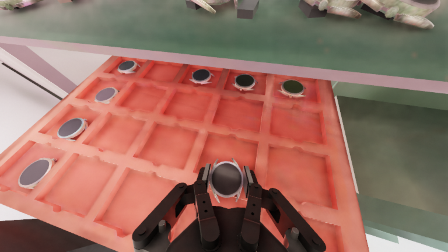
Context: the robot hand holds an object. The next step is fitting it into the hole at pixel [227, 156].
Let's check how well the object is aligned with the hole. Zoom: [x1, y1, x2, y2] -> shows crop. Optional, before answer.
[110, 52, 310, 252]
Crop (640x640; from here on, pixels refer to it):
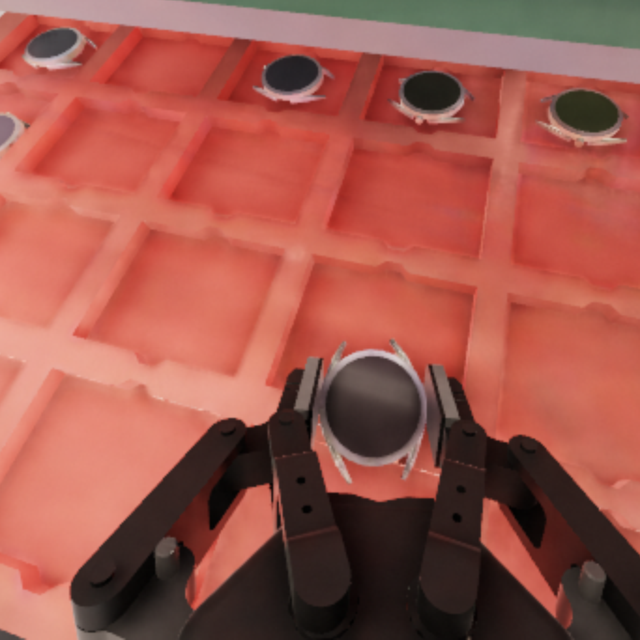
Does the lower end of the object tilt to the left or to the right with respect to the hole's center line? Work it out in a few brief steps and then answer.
Lower end at (371, 406)
10 mm back along its center line: (373, 404)
If it were straight, that would be at (370, 402)
The difference has a component of 2.3 px to the right
At about 2.37 px/mm, that's 2.3 / 2.37 = 1.0 mm
Its top leans asin(1.0 / 10) = 6° that way, so its lower end points to the left
Answer: left
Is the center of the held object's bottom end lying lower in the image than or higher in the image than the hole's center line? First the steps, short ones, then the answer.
Lower end at (371, 406), hole at (376, 333)
Gap along the axis ≈ 5.2 mm
Pushed straight in, it lands at (372, 408)
Its miss has a component of 75.1 px toward the bottom of the picture
Scale that way ≈ 2.14 px/mm
Offset = 75.1 / 2.14 = 35.1 mm
Answer: lower
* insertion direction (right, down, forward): [0.05, 0.52, 0.86]
